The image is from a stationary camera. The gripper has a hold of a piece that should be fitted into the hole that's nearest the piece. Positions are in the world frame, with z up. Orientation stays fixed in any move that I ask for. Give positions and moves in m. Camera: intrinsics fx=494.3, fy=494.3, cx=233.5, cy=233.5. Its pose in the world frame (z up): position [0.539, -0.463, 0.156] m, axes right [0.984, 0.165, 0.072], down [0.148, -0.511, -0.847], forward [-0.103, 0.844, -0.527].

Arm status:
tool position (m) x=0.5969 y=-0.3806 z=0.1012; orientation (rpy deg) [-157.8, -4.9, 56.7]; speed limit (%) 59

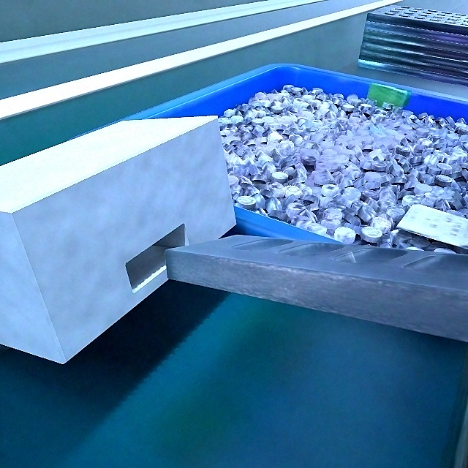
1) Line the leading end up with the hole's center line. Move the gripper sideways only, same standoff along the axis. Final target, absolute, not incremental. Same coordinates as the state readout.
x=0.5977 y=-0.3807 z=0.0984
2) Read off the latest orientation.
[-157.8, -4.9, 56.7]
